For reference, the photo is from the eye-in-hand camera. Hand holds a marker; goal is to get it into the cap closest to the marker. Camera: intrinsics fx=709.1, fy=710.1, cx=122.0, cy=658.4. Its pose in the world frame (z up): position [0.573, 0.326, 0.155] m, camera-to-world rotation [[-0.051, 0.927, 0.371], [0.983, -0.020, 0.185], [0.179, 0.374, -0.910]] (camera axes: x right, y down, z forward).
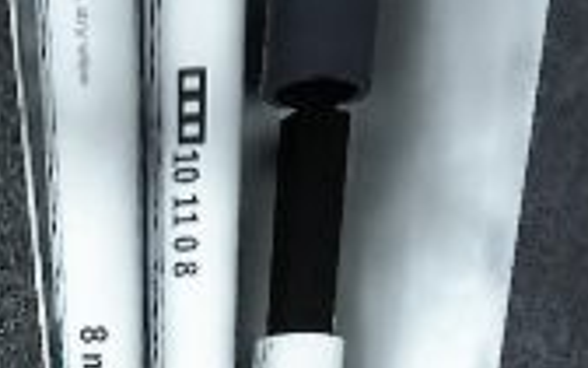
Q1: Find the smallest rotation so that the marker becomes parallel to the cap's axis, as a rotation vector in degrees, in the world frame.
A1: [0, 8, 2]
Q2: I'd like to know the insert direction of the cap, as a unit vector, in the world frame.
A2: [-1.00, -0.04, 0.00]
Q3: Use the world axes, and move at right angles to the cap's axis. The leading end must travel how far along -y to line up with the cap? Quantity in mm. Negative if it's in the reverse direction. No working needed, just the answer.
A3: +1.4
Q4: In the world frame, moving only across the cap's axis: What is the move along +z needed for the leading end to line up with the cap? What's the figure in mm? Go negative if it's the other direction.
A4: +2.2
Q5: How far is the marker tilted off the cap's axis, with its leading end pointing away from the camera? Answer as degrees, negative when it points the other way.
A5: +8
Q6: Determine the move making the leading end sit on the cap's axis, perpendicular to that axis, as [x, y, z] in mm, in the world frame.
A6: [0.0, -1.4, 2.2]
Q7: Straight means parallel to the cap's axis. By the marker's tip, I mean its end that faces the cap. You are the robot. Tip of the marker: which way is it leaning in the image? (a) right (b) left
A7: b
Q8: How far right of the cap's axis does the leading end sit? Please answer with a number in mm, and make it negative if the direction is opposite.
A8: +0.4
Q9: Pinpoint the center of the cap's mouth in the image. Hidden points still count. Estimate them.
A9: [315, 91]
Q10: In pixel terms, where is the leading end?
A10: [315, 123]
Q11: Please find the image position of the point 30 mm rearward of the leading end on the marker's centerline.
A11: [302, 296]
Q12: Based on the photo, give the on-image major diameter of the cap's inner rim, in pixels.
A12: 86 px
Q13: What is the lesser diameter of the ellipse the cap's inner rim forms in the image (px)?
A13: 29 px
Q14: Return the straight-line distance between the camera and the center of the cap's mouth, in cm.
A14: 17.1 cm
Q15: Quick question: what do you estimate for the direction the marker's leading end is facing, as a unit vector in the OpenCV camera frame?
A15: [0.02, -0.97, -0.24]
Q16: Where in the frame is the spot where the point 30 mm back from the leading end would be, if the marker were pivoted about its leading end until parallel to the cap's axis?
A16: [297, 299]
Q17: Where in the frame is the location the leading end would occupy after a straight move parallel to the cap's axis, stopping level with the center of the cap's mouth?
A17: [317, 96]
